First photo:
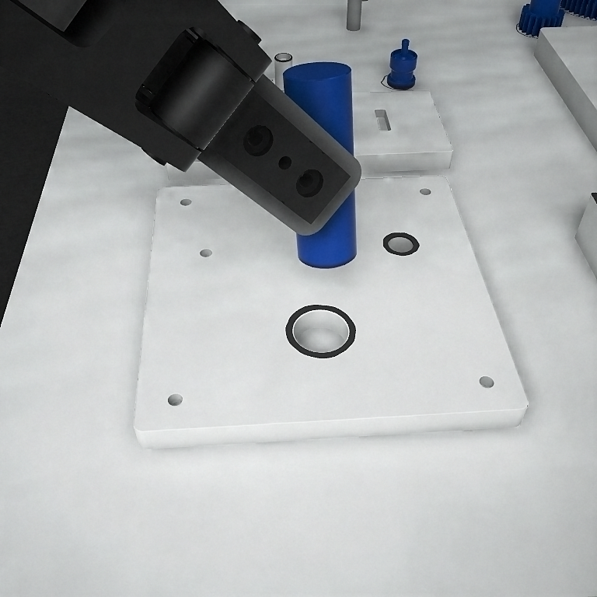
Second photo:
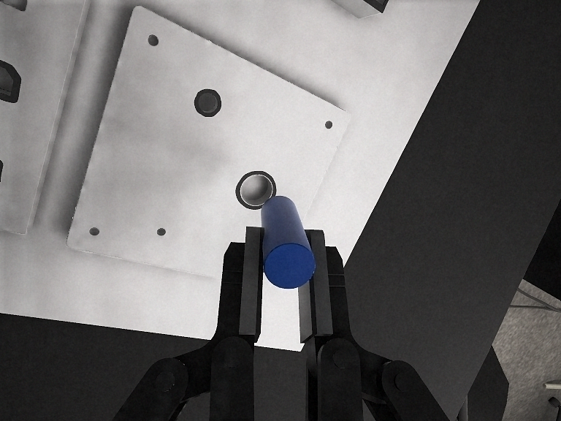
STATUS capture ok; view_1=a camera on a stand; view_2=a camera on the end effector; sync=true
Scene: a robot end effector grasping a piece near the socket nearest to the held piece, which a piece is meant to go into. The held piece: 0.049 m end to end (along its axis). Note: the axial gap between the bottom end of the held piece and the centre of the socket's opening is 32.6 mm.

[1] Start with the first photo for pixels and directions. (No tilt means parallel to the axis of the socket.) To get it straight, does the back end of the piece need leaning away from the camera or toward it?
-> Toward the camera
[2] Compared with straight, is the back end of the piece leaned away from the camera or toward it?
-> Away from the camera
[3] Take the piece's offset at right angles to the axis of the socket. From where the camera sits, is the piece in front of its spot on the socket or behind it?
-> in front
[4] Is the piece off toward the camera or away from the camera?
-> toward the camera
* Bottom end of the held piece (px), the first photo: (327, 254)
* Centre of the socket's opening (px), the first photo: (320, 330)
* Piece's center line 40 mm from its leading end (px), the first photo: (319, 108)
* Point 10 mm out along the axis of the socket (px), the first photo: (321, 308)
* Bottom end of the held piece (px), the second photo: (278, 212)
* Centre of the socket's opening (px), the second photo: (256, 190)
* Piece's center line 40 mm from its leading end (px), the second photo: (287, 253)
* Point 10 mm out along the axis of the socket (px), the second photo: (261, 196)
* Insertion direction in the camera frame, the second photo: [-0.31, -0.36, 0.88]
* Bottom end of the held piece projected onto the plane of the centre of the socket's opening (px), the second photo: (260, 190)
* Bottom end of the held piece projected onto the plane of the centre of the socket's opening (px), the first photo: (324, 334)
